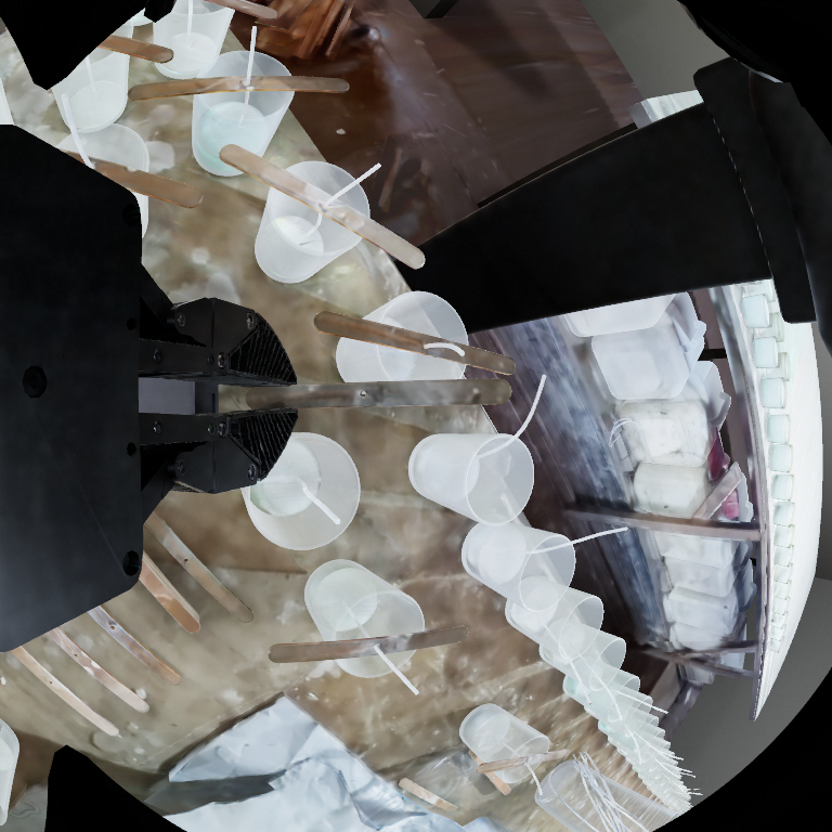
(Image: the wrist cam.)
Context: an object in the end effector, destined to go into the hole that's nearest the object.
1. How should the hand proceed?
Swing the object's tail end 5.6° away from the viewer, pivoting on its leading end. Shift the object 3 mm toward the bottom of the picture and 2 mm toward the viewer. Then push it straight in.
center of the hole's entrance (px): x=213, y=406
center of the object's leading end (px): x=245, y=398
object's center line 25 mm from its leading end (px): x=294, y=396
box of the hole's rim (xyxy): [211, 393, 215, 419]
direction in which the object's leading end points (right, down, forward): [-0.99, 0.02, 0.10]
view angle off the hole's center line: 62.8°

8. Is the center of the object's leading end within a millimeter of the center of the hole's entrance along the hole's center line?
no
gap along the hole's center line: 17 mm
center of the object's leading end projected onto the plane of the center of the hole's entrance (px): x=215, y=399
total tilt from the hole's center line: 5.6°
